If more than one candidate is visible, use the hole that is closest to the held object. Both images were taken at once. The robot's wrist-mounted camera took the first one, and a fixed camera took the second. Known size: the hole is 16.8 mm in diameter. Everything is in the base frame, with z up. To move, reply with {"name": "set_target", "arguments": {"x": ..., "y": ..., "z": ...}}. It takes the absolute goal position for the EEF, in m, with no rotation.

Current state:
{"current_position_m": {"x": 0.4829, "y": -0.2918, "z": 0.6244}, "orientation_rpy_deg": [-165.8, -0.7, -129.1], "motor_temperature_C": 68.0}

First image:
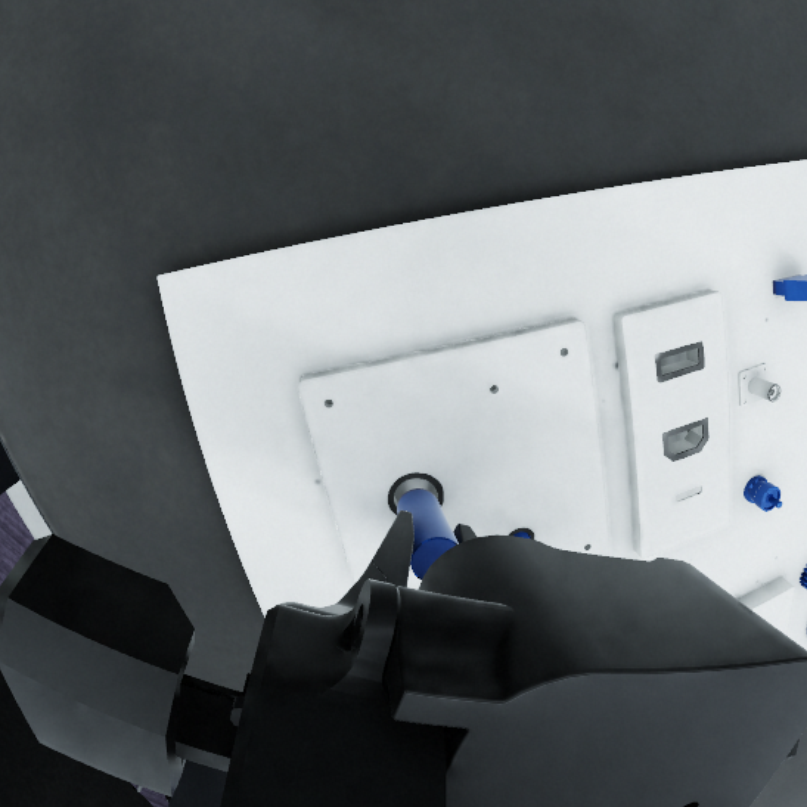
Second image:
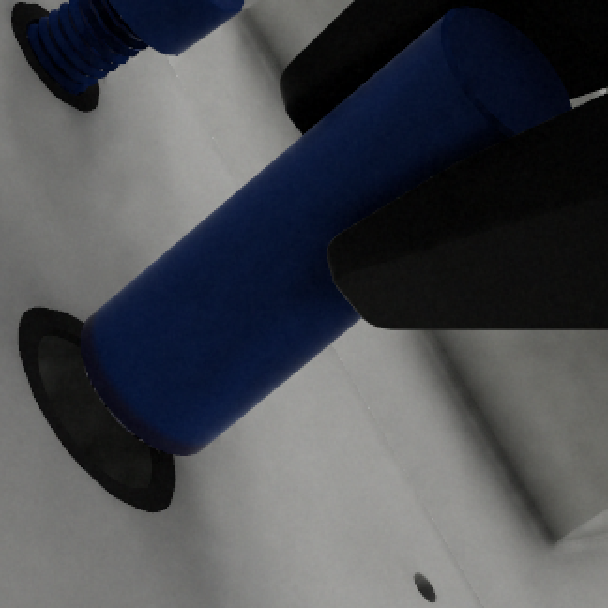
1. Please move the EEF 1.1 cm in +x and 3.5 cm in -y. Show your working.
Now at {"x": 0.4829, "y": -0.2918, "z": 0.6244}
Move by {"x": 0.0110, "y": -0.0350, "z": 0.0000}
x: 0.4829 + 0.0110 = 0.4939
y: -0.2918 - 0.0350 = -0.3268
z: 0.6244 + 0.0000 = 0.6244
=> {"name": "set_target", "arguments": {"x": 0.4939, "y": -0.3268, "z": 0.6244}}
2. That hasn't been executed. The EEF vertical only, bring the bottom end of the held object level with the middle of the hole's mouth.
{"name": "set_target", "arguments": {"x": 0.4829, "y": -0.2918, "z": 0.6204}}
